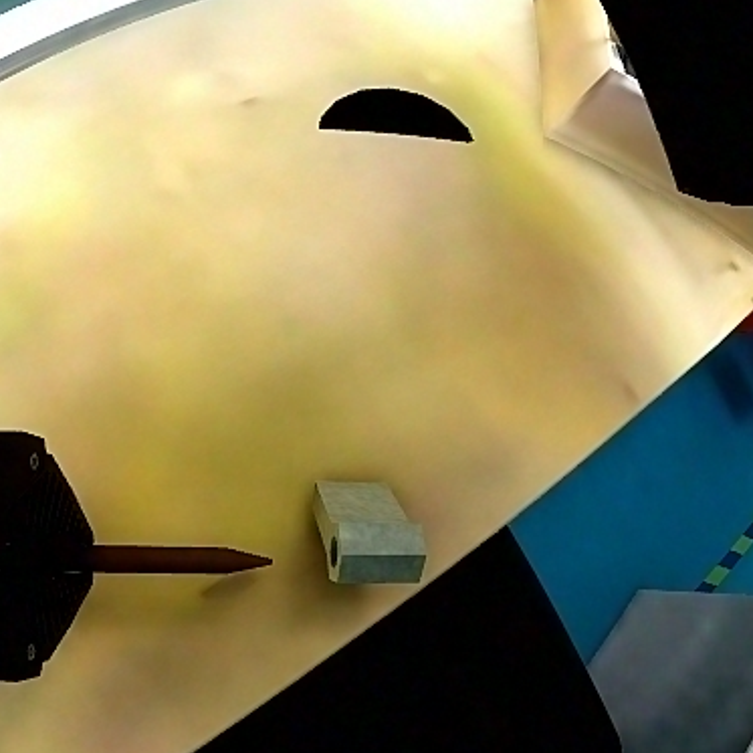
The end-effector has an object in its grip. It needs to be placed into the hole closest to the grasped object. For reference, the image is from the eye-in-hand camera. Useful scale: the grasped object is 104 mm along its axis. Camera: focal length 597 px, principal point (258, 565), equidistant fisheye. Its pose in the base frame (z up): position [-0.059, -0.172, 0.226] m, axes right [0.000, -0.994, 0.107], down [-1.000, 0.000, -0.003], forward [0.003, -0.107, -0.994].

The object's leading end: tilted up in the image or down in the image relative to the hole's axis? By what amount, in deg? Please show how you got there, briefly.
Leading end at (272, 561)
50 mm back along its center line: (132, 559)
If it were straight, that would be at (133, 561)
The difference has a component of 2.3 px up in the image
At about 2.82 px/mm, that's 2.3 / 2.82 = 0.8 mm
Its rear end leans asin(0.8 / 50) = 1° that way, so its leading end points down in the image
Final answer: Down, 1°
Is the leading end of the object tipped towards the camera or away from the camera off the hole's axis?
Away
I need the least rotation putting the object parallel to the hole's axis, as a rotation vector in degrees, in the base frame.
[-4, 0, 1]
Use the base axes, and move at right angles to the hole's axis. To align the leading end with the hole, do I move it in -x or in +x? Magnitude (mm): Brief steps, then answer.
Move down in the image ≈ -3.6 mm, along [-1.00, 0.00, -0.02]
Move away from the camera ≈ 1.6 mm, along [0.02, 0.00, -1.00]
x: -3.6 × -1.0 + 1.6 × 0.02 = 3.6 mm
Final answer: +x, 3.6 mm
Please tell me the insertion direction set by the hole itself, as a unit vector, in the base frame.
[0.00, -1.00, 0.00]
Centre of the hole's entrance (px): (333, 552)
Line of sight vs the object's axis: 79°
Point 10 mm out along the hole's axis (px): (307, 552)
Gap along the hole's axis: 23.2 mm
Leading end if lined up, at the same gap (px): (271, 551)
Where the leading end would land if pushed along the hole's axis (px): (334, 561)
